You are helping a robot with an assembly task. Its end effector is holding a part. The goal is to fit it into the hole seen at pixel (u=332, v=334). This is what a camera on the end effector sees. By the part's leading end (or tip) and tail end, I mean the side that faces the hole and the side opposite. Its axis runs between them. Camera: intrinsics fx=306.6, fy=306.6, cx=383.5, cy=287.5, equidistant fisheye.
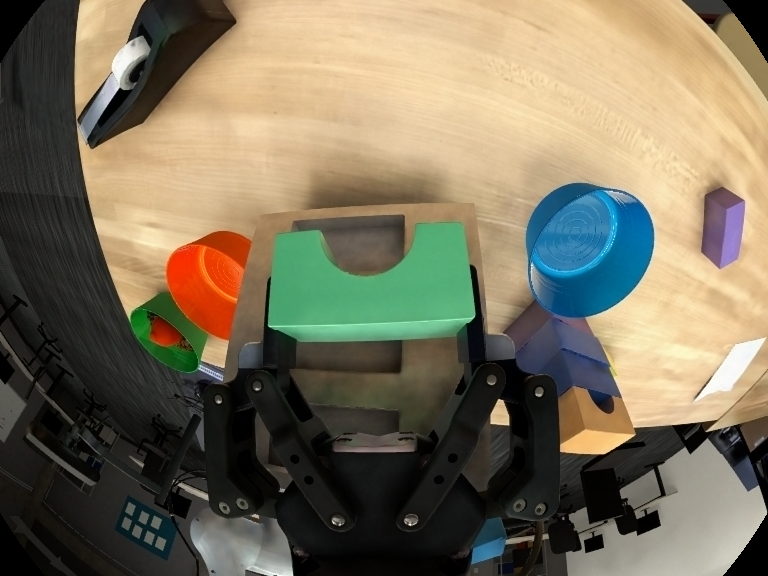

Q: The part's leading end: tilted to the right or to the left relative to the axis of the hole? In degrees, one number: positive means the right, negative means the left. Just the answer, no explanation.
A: -3
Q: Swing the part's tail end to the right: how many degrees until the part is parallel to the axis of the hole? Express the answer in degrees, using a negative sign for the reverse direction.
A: -3
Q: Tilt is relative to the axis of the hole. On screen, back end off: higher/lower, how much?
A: Lower, 6°
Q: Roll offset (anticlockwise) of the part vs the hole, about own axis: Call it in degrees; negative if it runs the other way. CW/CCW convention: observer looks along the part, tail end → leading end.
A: +4
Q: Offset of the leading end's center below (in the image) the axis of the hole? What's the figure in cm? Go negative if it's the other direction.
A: -0.98
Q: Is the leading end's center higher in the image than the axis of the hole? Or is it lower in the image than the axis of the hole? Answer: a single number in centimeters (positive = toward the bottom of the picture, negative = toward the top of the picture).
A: -0.98
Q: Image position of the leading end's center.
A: x=376, y=300
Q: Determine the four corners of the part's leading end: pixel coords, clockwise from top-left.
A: x=303, y=267, x=450, y=259, x=458, y=337, x=299, y=342
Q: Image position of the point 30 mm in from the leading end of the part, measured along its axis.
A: x=368, y=279
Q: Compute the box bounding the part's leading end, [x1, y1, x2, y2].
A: [299, 259, 458, 342]
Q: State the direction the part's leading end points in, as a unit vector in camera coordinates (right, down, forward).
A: [0.08, 0.31, 0.95]
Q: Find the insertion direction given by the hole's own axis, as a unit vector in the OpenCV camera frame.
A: [0.13, 0.40, 0.91]
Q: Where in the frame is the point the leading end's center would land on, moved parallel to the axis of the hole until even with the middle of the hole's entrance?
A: x=382, y=315
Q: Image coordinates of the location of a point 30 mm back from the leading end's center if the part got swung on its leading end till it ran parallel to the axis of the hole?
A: x=364, y=272
